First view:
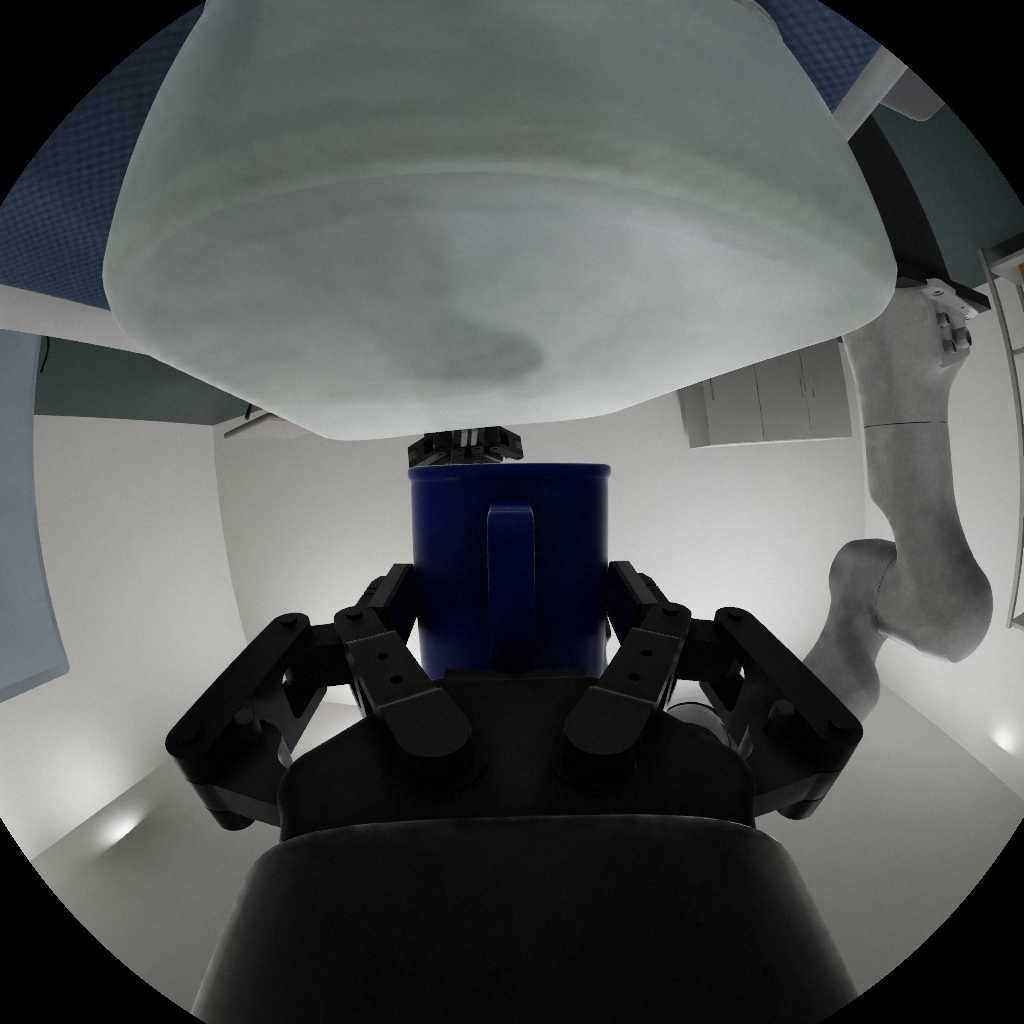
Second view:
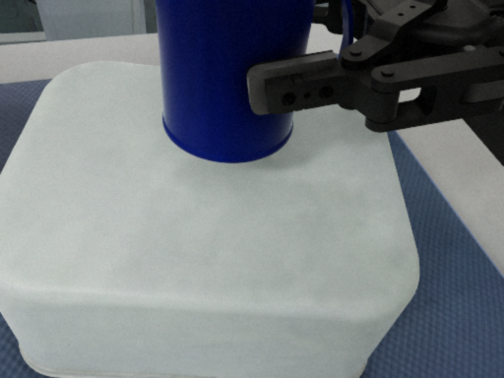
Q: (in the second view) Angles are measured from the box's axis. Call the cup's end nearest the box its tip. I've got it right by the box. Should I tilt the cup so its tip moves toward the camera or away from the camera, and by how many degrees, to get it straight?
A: Tip away from the camera, 5°

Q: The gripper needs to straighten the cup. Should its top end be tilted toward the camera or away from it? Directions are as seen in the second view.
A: toward

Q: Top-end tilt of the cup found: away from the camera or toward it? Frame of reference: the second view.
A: The top end is tilted 5° away from the camera.

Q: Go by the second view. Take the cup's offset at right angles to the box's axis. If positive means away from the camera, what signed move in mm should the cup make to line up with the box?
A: -3 mm

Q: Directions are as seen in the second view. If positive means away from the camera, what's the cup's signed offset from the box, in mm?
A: +3 mm

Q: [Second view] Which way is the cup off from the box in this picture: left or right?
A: right

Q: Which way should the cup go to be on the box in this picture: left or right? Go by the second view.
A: left
